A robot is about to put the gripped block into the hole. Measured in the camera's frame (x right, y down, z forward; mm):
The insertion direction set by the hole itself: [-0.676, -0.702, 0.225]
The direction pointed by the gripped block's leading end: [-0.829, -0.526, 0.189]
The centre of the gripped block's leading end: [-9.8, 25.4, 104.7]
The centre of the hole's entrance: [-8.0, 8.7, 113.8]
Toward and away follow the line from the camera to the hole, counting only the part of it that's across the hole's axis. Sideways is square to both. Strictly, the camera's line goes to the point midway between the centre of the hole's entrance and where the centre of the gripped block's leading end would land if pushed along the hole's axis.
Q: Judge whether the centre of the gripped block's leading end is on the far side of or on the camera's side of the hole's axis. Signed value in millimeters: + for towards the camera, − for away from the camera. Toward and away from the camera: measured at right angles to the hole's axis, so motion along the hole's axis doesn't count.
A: 4.2
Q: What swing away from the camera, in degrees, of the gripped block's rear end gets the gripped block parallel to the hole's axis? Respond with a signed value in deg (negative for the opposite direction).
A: 1
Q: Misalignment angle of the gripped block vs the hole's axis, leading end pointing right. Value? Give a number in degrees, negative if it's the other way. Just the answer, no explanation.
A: -14
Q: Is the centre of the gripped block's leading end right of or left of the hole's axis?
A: Left
